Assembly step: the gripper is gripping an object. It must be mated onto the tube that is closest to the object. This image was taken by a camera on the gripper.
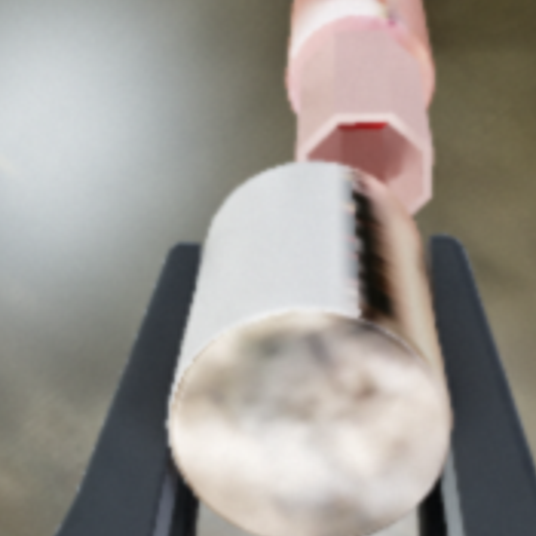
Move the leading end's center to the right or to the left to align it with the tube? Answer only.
Right
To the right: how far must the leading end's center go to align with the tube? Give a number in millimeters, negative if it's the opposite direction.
7
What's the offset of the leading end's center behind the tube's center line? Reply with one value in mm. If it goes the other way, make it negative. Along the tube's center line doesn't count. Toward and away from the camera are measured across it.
-5
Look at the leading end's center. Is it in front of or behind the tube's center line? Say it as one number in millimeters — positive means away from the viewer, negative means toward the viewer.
-5
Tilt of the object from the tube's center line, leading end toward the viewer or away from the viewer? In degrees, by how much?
Away, 6°
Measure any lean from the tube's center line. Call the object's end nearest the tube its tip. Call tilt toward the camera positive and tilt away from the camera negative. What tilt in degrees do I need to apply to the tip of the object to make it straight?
+6°
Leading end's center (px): [313, 260]
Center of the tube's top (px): [363, 174]
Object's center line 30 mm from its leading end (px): [310, 400]
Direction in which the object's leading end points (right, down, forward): [0.04, -0.39, 0.92]
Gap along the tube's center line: 30 mm
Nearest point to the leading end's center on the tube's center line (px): [368, 292]
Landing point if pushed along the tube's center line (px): [317, 146]
